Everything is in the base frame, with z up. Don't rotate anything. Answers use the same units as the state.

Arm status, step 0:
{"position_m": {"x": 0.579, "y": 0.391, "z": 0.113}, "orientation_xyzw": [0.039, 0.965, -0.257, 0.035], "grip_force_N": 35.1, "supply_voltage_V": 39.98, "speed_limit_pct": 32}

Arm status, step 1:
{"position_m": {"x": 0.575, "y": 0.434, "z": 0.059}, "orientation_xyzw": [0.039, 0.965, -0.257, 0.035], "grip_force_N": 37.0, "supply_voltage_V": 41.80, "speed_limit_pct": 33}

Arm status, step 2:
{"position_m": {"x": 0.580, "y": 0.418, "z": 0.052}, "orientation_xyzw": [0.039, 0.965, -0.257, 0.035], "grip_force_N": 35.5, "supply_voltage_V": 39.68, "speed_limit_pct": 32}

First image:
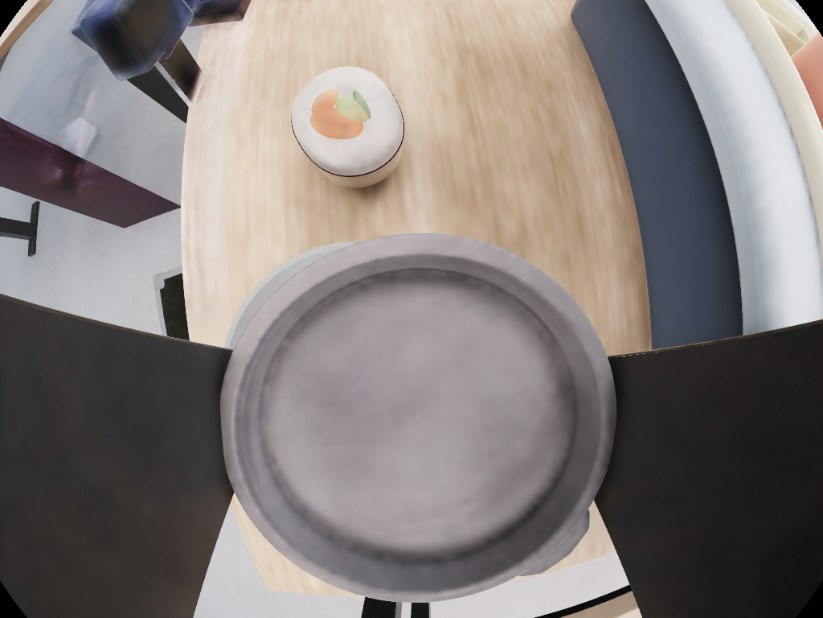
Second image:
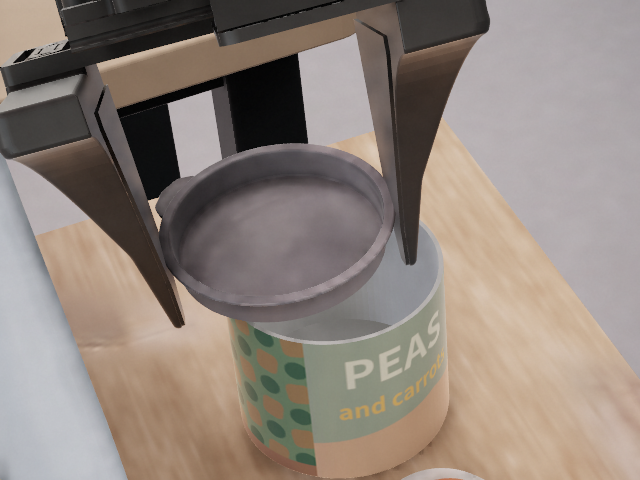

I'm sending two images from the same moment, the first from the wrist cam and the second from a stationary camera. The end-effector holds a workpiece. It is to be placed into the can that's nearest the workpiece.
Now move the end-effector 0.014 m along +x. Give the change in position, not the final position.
{"x": 0.014, "y": 0.000, "z": 0.000}
